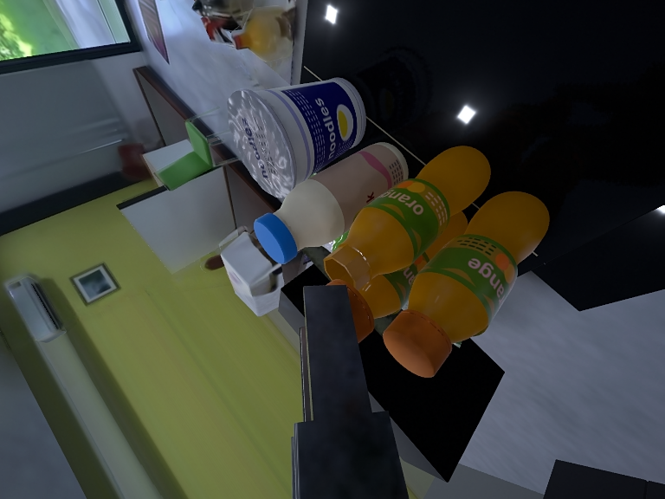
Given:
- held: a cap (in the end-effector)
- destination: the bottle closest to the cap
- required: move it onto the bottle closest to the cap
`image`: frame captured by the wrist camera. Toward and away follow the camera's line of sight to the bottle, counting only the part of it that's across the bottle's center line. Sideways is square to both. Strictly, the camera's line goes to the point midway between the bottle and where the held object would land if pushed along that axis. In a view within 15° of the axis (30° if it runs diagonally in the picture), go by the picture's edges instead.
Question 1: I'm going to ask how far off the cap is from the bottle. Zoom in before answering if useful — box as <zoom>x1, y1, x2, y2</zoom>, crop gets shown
<zoom>310, 230, 480, 400</zoom>
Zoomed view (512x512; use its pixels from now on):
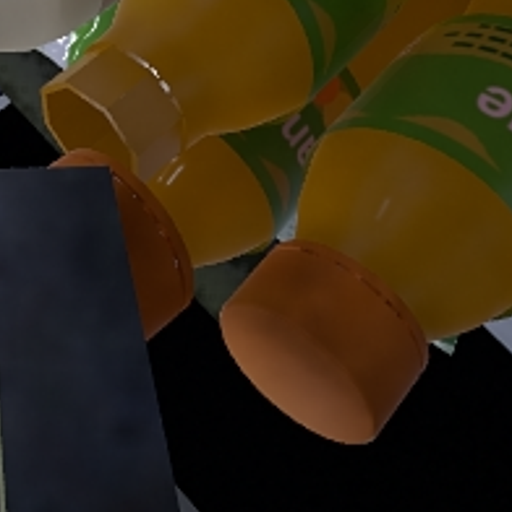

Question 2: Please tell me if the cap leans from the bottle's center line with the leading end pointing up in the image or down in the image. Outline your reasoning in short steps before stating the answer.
Leading end at (123, 229)
10 mm back along its center line: (81, 262)
If it were straight, that would be at (83, 267)
The difference has a component of 5.9 px up in the image
At about 6.16 px/mm, that's 5.9 / 6.16 = 1.0 mm
Its back end leans asin(1.0 / 10) = 6° that way, so its leading end points down in the image
So: Down

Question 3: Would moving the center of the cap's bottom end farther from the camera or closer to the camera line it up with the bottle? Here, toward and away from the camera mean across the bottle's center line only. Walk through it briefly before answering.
Leading end at (123, 229), bottle at (87, 138)
Gap along the axis ≈ 10.7 mm
Pushed straight on, it lands at (164, 191)
Its miss has a component of 22.0 px closer to the camera
Scale that way ≈ 2.41 px/mm
Offset = 22.0 / 2.41 = 9.1 mm
So: Farther

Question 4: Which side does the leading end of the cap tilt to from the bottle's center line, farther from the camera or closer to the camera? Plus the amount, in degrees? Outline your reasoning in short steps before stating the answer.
If it were straight, the cap would be seen about 67° from end-on
It's seen about 63° from end-on
Its back end leans 67 - 63 = 4° closer to the camera, so its leading end points farther from the camera
So: 4° farther
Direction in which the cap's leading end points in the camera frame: [0.74, -0.43, 0.51]
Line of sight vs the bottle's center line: 64°
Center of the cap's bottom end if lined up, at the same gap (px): (47, 172)
